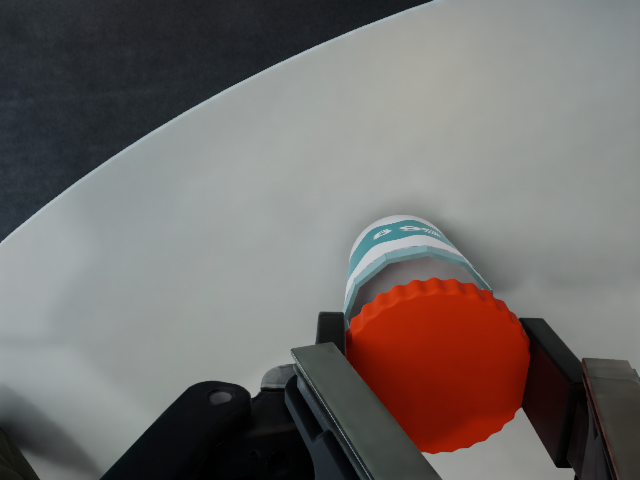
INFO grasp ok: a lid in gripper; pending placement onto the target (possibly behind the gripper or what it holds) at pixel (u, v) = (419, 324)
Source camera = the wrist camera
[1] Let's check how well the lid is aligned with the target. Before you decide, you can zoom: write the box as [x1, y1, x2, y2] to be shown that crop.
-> [230, 120, 570, 460]
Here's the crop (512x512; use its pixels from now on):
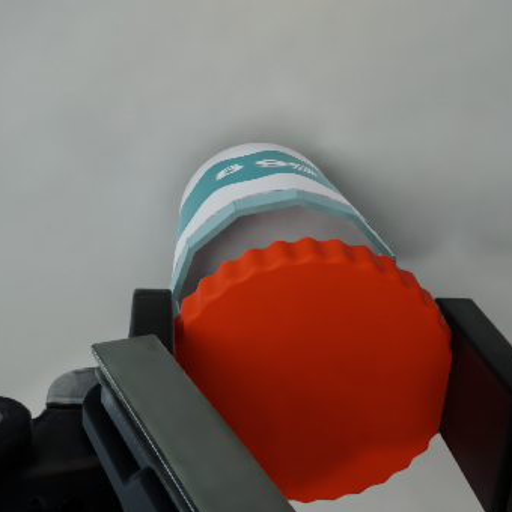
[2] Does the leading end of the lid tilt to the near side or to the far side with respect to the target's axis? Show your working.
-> If it were straight, the lid would be seen about 31° from end-on
It's seen about 34° from end-on
Its tail end leans 34 - 31 = 3° to the far side, so its leading end points to the near side
Answer: near side
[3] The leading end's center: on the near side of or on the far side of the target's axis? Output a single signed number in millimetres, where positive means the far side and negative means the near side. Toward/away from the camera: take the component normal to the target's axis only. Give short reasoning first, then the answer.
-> Leading end at (303, 363), target at (286, 308)
Gap along the axis ≈ 14.1 mm
Pushed straight on, it lands at (291, 327)
Its miss has a component of 19.4 px to the far side
Scale that way ≈ 4.54 px/mm
Offset = 19.4 / 4.54 = 4.3 mm
Answer: 4.3
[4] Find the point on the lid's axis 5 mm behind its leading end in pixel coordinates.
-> (307, 379)
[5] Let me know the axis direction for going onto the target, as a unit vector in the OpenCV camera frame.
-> [0.01, -0.32, 0.95]
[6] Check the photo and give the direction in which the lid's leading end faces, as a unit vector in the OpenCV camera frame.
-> [0.02, -0.37, 0.93]
